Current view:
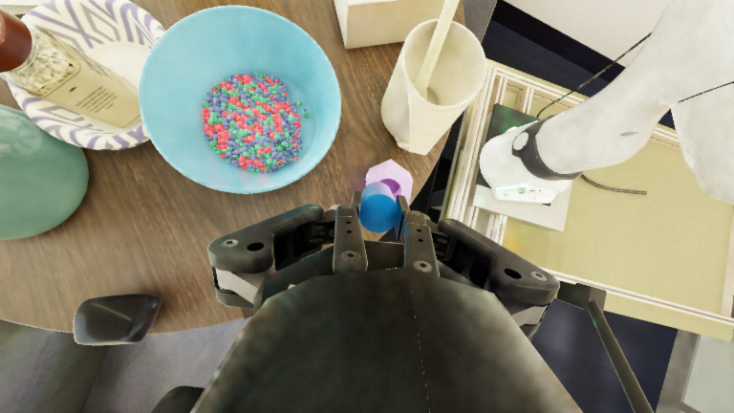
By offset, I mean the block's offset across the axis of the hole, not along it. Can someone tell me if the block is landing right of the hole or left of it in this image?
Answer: It's landing left of it.

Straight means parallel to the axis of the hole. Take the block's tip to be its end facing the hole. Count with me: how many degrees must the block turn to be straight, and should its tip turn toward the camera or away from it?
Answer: 8 degrees, toward the camera.

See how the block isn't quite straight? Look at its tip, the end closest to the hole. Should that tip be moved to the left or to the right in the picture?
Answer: Right

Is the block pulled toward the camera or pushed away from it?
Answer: pulled
